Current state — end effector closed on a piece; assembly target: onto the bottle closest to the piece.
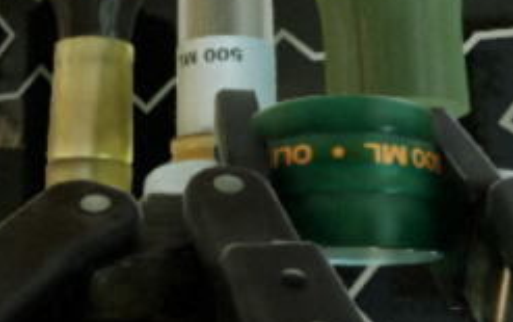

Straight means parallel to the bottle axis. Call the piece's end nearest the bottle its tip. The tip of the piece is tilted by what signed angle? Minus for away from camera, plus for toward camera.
-2°
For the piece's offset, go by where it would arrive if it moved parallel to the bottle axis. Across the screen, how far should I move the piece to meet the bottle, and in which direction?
10 mm to the right
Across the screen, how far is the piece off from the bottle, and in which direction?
10 mm to the left
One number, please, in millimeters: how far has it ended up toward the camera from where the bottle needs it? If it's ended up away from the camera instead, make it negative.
+13 mm
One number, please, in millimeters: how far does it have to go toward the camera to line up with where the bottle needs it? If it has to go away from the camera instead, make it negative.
-13 mm
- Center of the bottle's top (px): [397, 113]
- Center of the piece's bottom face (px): [341, 116]
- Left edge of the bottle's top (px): [326, 115]
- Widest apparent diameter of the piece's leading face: 186 px
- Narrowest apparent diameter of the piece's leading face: 44 px
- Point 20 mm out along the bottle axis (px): [406, 225]
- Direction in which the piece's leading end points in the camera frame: [0.03, -0.93, 0.37]
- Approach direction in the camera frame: [0.02, -0.94, 0.35]
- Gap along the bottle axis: 3 mm
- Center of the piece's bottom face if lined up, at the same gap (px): [398, 129]
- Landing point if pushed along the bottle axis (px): [340, 98]
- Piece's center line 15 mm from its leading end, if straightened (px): [346, 206]
